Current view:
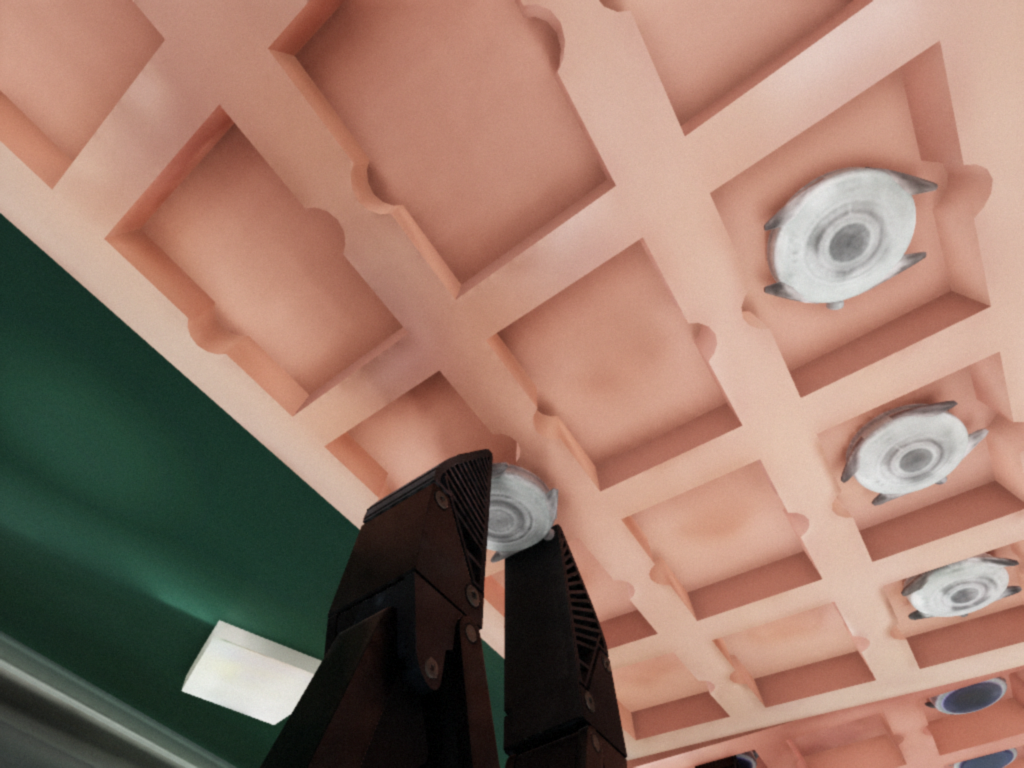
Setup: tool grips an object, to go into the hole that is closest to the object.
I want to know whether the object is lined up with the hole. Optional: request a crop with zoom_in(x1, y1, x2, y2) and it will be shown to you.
zoom_in(50, 110, 620, 680)
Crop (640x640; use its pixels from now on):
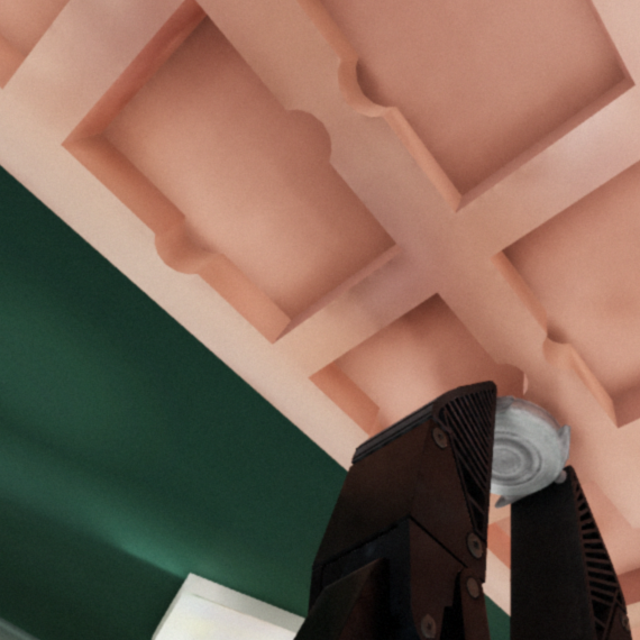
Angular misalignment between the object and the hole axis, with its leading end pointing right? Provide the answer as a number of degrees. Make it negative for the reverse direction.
4
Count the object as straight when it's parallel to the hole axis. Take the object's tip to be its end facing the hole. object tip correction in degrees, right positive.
-4
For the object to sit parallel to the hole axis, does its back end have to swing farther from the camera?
No
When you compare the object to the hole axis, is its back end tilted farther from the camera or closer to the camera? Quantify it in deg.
2 degrees farther
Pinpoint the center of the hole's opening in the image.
(442, 413)
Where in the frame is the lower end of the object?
(507, 438)
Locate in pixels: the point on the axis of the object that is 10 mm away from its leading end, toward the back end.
(503, 460)
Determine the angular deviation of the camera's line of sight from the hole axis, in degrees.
42
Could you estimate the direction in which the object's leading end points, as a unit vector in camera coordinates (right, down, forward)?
[0.10, -0.51, 0.86]
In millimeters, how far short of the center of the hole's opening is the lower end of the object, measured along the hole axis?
10 mm
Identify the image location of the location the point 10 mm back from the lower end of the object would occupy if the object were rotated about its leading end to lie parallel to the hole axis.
(505, 459)
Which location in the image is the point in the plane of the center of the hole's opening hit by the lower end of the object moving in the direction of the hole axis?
(508, 420)
